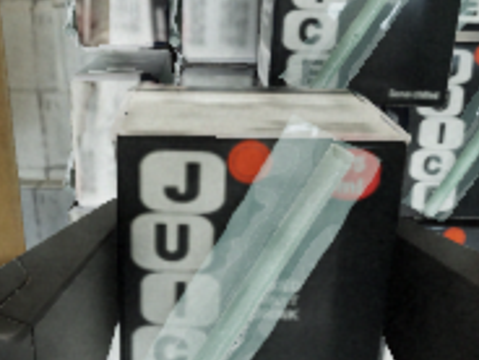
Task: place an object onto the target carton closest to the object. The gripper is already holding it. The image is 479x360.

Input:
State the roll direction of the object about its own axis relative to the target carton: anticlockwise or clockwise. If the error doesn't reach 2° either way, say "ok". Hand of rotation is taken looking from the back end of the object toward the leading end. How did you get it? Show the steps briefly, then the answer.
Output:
Across its leading end, its midline runs from [136, 204] to [335, 209]
Matched to the target carton, that would run from [136, 203] to [335, 210]
So it's rolled about 1° anticlockwise
Answer: ok
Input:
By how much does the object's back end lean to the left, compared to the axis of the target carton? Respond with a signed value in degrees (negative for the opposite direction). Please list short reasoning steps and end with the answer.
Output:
Leading end at [235, 207]
30 mm back along its center line: [251, 291]
If it were straight, that would be at [245, 286]
The difference has a component of 5.6 px to the right
At about 5.64 px/mm, that's 5.6 / 5.64 = 1.0 mm
Its back end leans asin(1.0 / 30) = 2° that way, so its leading end points to the left
Answer: -2
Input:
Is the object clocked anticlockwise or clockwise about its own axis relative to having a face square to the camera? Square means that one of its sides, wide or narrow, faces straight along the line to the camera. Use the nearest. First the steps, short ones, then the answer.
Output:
Across its leading end, its midline runs from [136, 204] to [335, 209]
Square to the camera, that would run from [139, 223] to [335, 190]
So it's rolled about 12° clockwise
Answer: Clockwise
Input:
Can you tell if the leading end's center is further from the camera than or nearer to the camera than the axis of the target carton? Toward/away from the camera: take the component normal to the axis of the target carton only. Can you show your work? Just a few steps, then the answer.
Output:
Leading end at [235, 207], target carton at [222, 139]
Gap along the axis ≈ 56.1 mm
Pushed straight on, it lands at [226, 131]
Its miss has a component of 8.4 px nearer to the camera
Scale that way ≈ 2.74 px/mm
Offset = 8.4 / 2.74 = 3.1 mm
Answer: Nearer
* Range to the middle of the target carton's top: 17.5 cm
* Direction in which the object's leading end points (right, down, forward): [0.02, -0.25, 0.97]
